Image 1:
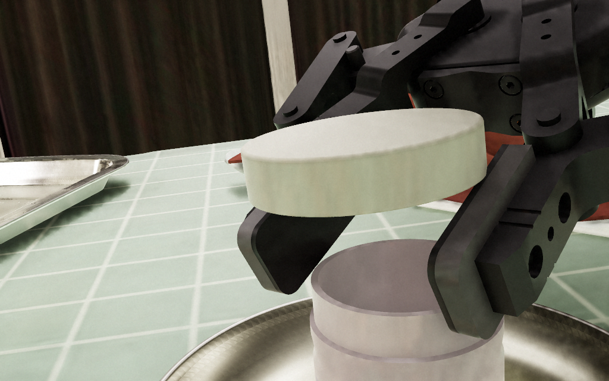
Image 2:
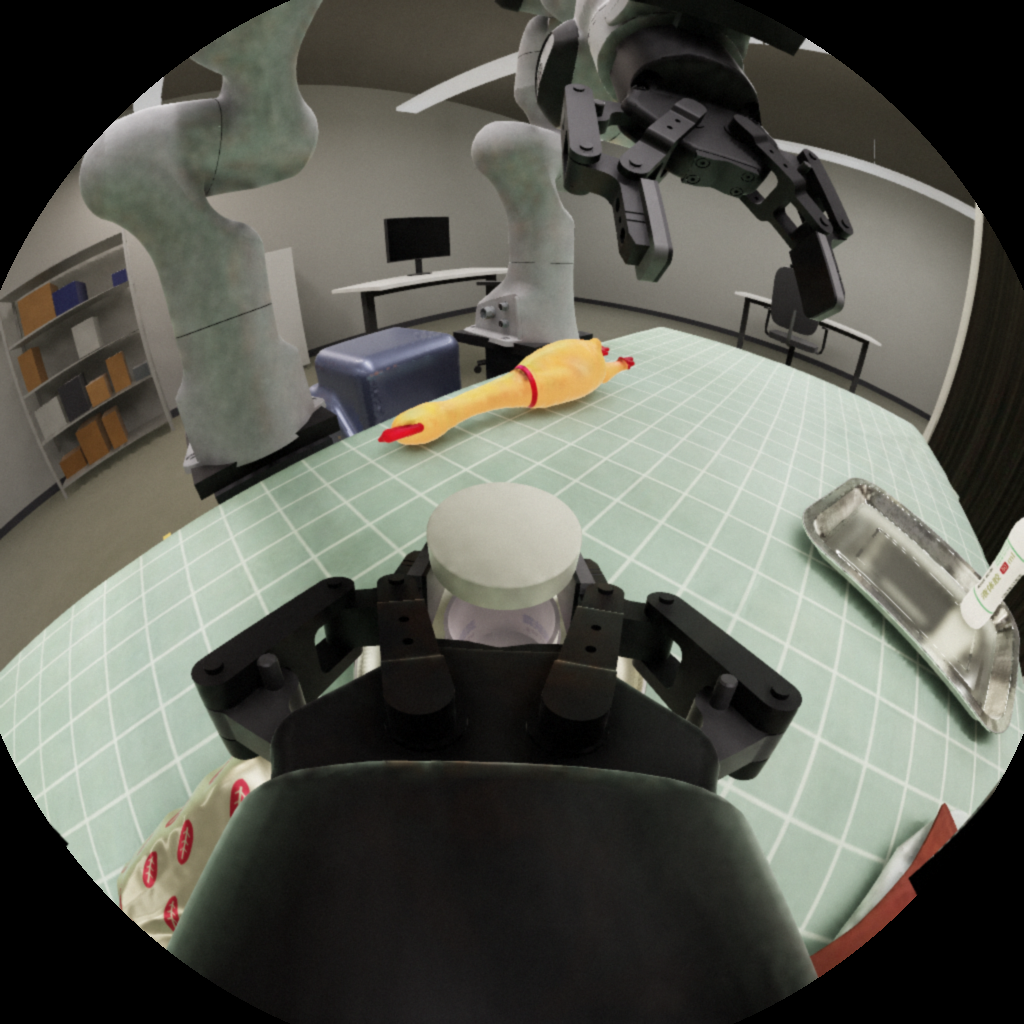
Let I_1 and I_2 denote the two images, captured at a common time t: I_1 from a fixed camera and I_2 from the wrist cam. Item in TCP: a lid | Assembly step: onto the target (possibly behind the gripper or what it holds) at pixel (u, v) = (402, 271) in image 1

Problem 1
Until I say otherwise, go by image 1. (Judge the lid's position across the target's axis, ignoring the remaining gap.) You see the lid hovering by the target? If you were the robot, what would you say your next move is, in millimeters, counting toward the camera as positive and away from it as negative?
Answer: -8 mm
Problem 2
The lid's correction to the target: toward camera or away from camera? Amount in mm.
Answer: Away from camera, 8 mm.
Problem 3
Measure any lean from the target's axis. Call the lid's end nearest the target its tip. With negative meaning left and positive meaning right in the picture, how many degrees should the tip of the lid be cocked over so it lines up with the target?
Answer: -3°
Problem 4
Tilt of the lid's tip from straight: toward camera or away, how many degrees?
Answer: Toward, 2°
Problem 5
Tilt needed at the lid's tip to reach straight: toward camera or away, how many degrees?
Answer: Away, 2°
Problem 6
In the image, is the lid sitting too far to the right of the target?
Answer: No
